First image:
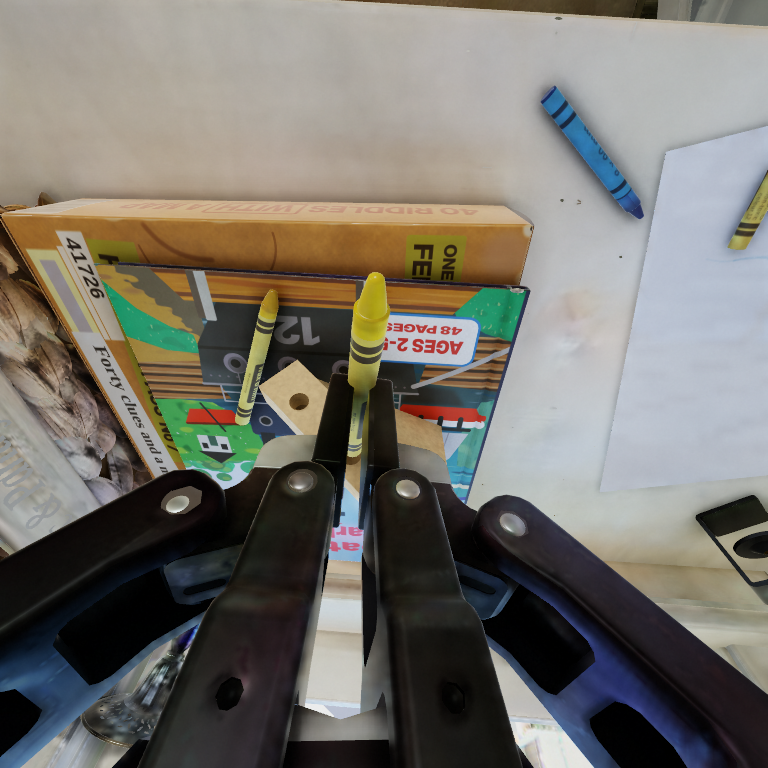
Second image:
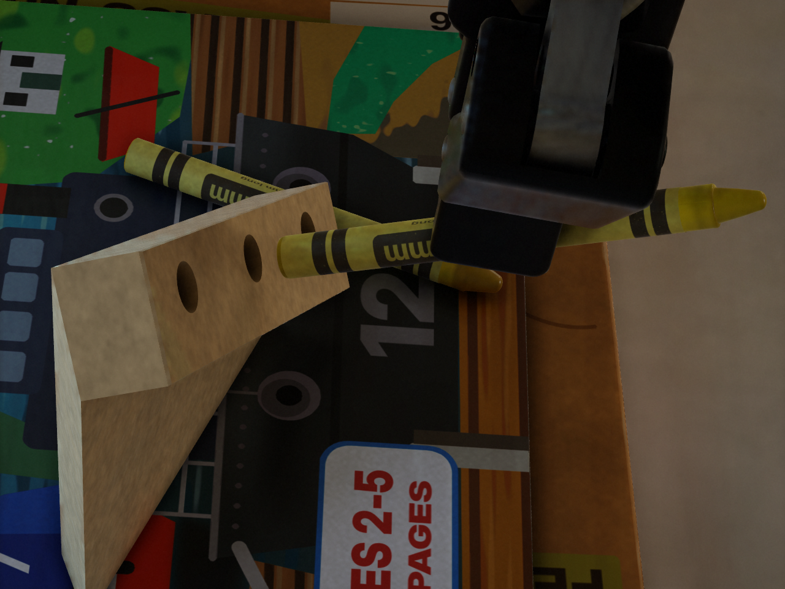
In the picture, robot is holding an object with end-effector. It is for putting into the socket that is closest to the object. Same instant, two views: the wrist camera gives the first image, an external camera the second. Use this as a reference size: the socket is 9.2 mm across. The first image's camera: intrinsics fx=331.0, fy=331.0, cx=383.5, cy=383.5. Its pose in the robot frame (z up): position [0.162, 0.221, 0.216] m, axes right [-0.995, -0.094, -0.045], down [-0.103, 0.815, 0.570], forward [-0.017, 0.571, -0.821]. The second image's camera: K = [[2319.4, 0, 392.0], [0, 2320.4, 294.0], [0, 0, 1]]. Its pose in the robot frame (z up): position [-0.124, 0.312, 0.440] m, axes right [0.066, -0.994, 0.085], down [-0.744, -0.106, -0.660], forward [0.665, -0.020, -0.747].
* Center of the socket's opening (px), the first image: [350, 454]
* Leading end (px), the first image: [352, 448]
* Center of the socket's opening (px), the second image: [253, 258]
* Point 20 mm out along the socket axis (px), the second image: [352, 239]
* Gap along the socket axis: 6.0 mm
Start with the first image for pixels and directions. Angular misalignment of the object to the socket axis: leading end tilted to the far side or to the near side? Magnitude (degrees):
1° to the near side
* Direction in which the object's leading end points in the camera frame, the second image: [-0.95, 0.11, 0.31]
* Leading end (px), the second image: [283, 257]
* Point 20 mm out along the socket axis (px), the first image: [350, 437]
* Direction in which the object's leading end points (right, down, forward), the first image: [-0.13, 0.53, 0.84]
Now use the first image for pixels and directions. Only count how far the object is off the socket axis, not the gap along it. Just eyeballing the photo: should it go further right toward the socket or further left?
It should go further left.
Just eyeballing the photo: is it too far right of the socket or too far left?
It's too far right.
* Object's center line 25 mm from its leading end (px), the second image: [409, 242]
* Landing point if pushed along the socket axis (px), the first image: [352, 453]
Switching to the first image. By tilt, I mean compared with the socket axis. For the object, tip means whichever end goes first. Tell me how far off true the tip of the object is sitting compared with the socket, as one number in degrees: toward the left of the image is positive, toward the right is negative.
4°
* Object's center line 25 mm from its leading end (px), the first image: [356, 423]
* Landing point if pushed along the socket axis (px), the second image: [254, 263]
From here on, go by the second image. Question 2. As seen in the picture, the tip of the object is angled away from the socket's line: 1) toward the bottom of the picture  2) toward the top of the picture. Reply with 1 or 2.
2
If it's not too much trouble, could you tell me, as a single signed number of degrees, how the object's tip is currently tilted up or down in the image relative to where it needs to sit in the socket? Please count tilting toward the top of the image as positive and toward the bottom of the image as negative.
+3°
